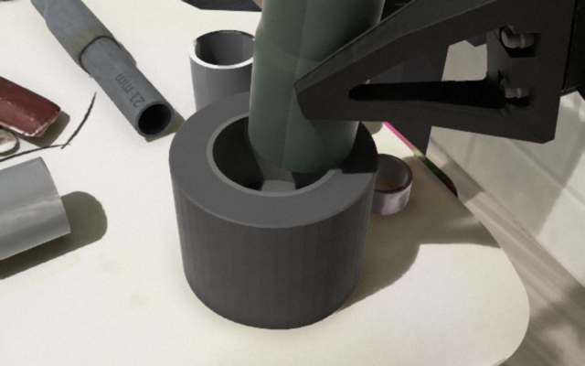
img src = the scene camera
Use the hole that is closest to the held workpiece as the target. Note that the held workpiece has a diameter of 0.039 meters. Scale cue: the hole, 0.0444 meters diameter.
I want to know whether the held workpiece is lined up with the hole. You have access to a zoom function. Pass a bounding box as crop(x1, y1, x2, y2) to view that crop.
crop(150, 0, 480, 330)
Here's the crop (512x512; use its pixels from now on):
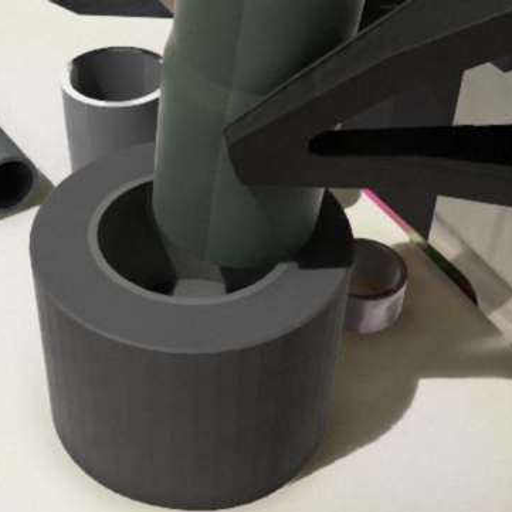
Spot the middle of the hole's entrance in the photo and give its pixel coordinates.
x=192, y=232
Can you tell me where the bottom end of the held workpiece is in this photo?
x=234, y=206
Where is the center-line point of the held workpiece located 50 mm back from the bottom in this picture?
x=262, y=34
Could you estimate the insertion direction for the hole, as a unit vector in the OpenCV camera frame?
[-0.03, 0.72, 0.69]
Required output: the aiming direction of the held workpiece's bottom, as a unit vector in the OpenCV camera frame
[-0.10, 0.63, 0.77]
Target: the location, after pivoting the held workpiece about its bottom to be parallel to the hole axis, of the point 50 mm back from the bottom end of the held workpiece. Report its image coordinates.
x=243, y=15
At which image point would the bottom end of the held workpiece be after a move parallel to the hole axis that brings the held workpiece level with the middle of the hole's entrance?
x=234, y=215
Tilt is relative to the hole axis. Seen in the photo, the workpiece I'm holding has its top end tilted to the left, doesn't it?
No
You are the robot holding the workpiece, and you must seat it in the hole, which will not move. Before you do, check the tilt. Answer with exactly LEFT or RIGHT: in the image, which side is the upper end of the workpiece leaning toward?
RIGHT
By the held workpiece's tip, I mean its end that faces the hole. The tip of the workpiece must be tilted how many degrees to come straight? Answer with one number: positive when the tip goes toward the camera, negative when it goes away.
+7°
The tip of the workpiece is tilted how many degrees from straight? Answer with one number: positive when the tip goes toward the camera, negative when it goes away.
-7°
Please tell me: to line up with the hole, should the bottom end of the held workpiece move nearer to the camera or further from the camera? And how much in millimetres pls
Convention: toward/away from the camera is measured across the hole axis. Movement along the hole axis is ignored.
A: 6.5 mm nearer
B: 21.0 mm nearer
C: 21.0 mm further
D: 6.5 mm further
A
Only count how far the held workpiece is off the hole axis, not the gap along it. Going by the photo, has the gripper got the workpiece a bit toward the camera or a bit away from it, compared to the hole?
A bit away from the camera, 6.5 mm.
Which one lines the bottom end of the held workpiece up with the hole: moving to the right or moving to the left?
Left
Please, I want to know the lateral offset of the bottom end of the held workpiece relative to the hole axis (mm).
11.8 mm
